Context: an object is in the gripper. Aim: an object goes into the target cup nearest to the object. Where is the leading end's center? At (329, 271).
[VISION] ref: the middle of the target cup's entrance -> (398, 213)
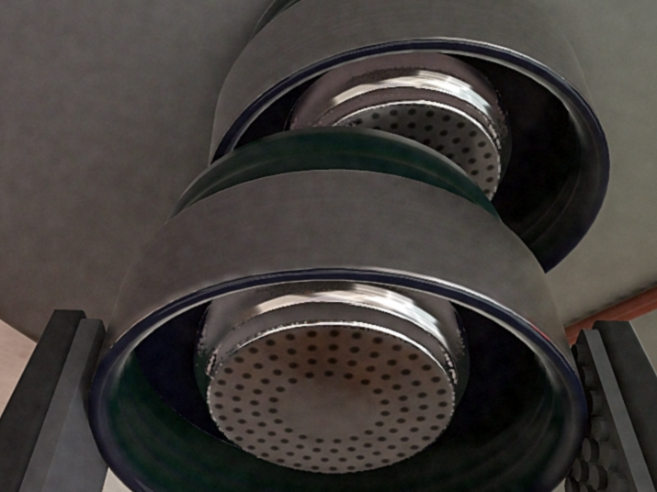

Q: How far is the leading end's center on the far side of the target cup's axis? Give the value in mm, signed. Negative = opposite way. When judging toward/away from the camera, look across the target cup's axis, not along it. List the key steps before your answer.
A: Leading end at (329, 271), target cup at (398, 213)
Gap along the axis ≈ 7.3 mm
Pushed straight in, it lands at (328, 240)
Its miss has a component of 22.7 px further from the camera
Scale that way ≈ 3.77 px/mm
Offset = 22.7 / 3.77 = 6.0 mm
So: +6.0
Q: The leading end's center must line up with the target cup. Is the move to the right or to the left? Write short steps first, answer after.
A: Leading end at (329, 271), target cup at (398, 213)
Gap along the axis ≈ 7.3 mm
Pushed straight in, it lands at (328, 240)
Its miss has a component of 71.3 px to the left
Scale that way ≈ 5.63 px/mm
Offset = 71.3 / 5.63 = 12.7 mm
So: right
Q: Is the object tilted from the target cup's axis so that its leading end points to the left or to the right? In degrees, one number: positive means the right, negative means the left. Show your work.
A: Leading end at (329, 271)
30 mm back along its center line: (328, 408)
If it were straight, that would be at (330, 423)
The difference has a component of 0.1 px to the left
At about 6.69 px/mm, that's 0.1 / 6.69 = 0.0 mm
Its tail end leans asin(0.0 / 30) = 0° that way
So: 0
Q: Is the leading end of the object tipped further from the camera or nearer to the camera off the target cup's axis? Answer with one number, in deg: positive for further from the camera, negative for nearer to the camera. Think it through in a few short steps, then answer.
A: If it were straight, the object would be seen about 51° from end-on
It's seen about 42° from end-on
Its tail end leans 51 - 42 = 9° nearer to the camera, so its leading end points further from the camera
So: +9
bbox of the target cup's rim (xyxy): [217, 53, 597, 318]
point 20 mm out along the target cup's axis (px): (407, 305)
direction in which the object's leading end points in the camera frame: [0.07, -0.70, 0.71]
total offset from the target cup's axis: 14.0 mm
